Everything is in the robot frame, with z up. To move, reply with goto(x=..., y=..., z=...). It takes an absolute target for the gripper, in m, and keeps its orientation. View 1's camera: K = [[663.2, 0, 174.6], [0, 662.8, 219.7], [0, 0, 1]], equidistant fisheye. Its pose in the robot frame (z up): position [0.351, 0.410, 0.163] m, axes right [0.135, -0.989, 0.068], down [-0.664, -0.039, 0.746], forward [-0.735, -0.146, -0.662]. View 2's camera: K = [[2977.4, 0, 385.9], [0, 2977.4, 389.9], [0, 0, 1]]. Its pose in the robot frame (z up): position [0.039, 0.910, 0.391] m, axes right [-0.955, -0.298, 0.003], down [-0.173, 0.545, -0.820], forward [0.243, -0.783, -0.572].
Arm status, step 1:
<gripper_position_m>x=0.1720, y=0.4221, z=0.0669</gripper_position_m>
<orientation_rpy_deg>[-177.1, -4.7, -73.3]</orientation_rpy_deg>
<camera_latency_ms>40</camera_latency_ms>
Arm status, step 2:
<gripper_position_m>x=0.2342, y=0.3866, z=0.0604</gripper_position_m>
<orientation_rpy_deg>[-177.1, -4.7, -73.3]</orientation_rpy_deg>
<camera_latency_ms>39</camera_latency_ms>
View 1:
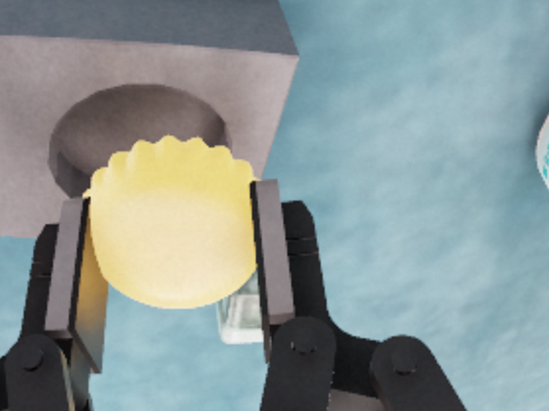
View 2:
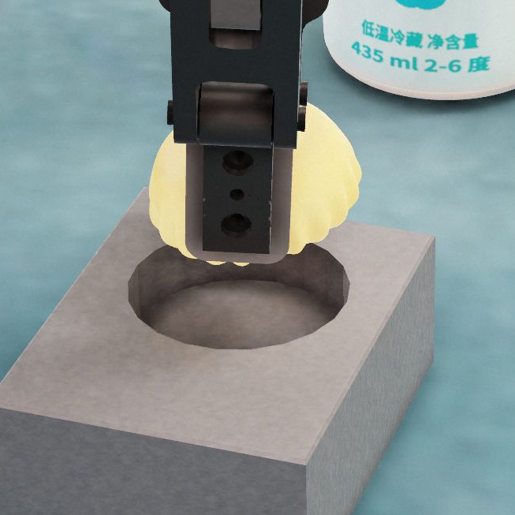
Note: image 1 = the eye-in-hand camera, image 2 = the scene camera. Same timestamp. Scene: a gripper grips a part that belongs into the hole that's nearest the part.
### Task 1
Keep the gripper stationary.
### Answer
goto(x=0.2342, y=0.3866, z=0.0604)

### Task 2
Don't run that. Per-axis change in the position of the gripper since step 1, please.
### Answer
x=0.0622, y=-0.0355, z=-0.0065

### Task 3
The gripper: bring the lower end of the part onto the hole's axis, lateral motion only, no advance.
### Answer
goto(x=0.2362, y=0.3957, z=0.0604)
